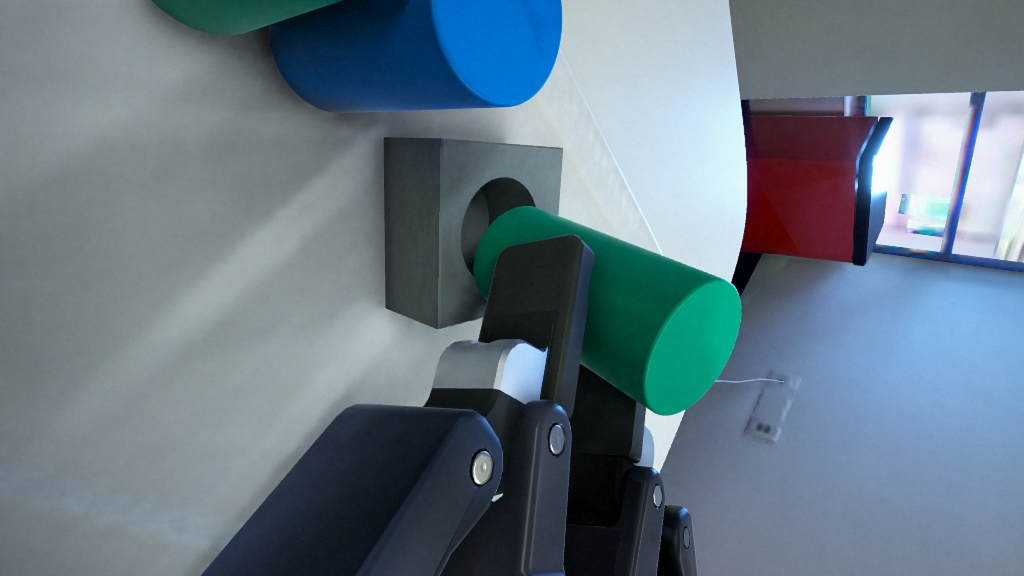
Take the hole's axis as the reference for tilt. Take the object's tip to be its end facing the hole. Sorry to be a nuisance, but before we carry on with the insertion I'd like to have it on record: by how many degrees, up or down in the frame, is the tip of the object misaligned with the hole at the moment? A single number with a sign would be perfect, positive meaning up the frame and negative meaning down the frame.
+10°
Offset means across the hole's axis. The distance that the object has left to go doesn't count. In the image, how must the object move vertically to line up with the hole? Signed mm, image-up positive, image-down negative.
+6 mm
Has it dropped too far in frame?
Yes
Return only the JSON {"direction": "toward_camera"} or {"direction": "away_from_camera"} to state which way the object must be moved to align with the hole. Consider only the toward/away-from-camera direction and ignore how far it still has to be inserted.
{"direction": "toward_camera"}
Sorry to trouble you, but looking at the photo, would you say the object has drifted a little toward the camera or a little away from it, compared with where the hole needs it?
away
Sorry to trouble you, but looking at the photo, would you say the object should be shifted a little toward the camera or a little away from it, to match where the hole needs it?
toward
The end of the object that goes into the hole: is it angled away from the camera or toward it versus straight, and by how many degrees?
Away from the camera, 8°
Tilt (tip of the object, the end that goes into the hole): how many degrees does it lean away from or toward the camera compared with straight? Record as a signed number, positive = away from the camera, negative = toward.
8°
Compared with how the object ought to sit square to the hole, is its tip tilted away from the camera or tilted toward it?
Away from the camera
